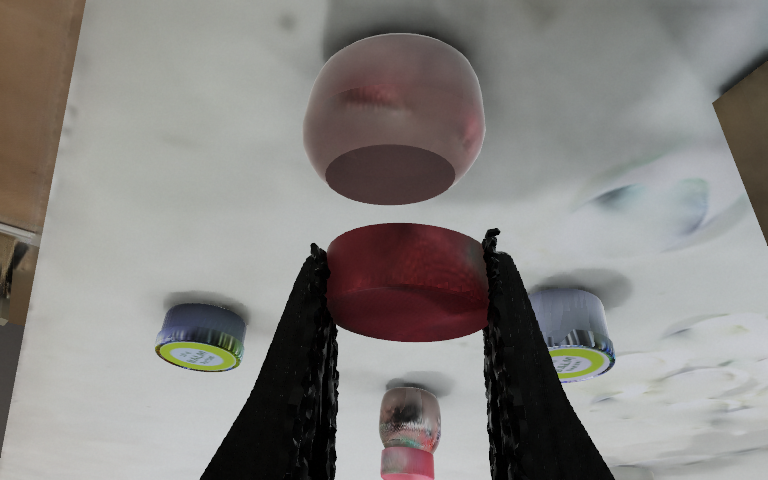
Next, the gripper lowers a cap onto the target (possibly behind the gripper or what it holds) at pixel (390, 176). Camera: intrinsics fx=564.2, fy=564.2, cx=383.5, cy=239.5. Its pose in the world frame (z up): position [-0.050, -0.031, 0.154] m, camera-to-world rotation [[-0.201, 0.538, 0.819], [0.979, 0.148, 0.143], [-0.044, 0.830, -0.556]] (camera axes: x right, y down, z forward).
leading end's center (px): (407, 258)
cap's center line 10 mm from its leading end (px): (406, 301)
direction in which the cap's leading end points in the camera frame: [0.05, -0.87, 0.49]
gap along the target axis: 15 mm
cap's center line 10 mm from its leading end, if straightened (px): (406, 300)
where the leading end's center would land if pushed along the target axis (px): (409, 202)
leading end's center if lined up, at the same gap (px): (387, 234)
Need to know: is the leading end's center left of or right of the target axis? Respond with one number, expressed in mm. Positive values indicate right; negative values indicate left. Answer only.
4
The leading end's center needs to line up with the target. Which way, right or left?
left
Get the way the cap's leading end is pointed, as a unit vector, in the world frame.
[-0.07, -0.01, -1.00]
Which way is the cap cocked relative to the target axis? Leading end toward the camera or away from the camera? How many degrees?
toward, 4°
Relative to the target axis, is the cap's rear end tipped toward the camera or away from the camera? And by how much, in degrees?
away, 4°
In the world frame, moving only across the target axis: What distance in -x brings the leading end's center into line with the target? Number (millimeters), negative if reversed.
8
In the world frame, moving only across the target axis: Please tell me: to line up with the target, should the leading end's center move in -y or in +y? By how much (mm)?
-y, 6 mm
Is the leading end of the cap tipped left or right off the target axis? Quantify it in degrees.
0°
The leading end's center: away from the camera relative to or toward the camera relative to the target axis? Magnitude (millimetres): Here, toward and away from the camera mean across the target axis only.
away, 9 mm
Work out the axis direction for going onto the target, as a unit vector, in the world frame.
[0.00, 0.00, -1.00]
